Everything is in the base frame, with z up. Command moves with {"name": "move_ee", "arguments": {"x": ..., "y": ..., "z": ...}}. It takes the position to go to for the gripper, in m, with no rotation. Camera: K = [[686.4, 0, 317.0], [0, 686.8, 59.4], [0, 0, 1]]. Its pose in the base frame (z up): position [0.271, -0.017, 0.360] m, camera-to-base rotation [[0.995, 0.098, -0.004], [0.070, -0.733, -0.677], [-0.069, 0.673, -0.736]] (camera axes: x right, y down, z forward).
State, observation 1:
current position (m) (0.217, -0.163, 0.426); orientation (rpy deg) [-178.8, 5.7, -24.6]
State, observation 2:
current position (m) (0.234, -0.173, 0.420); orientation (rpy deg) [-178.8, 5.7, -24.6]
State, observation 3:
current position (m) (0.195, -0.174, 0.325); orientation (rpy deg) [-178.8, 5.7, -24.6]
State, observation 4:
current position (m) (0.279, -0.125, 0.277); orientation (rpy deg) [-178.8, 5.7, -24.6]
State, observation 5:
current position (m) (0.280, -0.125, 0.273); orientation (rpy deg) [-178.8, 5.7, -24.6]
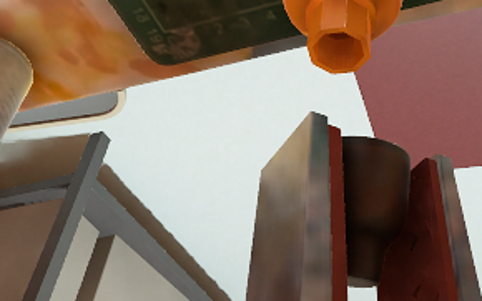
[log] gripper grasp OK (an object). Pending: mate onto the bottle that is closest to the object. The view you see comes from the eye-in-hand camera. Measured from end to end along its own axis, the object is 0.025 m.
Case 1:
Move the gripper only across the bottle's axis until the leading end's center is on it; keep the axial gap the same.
{"name": "move_ee", "arguments": {"x": 0.274, "y": -0.125, "z": 0.273}}

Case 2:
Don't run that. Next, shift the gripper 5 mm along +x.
{"name": "move_ee", "arguments": {"x": 0.285, "y": -0.125, "z": 0.273}}

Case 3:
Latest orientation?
[-178.8, 5.7, -24.6]

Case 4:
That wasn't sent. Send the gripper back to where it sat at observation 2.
{"name": "move_ee", "arguments": {"x": 0.234, "y": -0.173, "z": 0.420}}
